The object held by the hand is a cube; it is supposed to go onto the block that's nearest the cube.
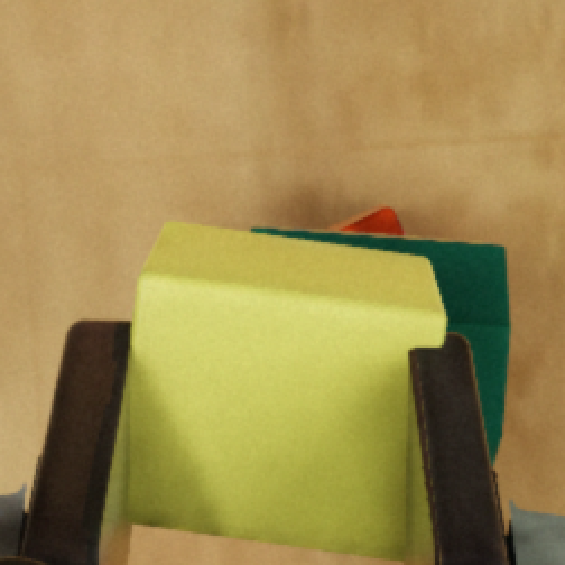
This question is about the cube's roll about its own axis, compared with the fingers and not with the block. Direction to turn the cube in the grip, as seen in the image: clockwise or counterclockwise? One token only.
counterclockwise
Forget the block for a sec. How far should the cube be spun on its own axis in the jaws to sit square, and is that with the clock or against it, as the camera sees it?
6.7 degrees against the clock
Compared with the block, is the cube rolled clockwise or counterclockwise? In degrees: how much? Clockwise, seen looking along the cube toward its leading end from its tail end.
Clockwise, 3.4°
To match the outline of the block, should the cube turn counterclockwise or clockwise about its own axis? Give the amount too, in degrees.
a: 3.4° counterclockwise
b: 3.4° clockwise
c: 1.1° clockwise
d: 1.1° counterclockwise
a
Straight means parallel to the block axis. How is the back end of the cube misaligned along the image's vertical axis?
Tilted down
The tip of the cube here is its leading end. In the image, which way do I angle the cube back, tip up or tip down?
Tip down
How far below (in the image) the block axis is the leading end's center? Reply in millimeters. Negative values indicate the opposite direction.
-5
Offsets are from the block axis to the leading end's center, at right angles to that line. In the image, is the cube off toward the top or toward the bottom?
Top
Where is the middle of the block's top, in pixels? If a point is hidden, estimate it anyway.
(373, 373)
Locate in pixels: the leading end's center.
(281, 354)
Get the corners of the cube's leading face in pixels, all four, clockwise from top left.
(164, 219), (430, 256), (396, 488), (133, 451)
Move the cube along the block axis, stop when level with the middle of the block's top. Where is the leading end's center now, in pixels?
(282, 338)
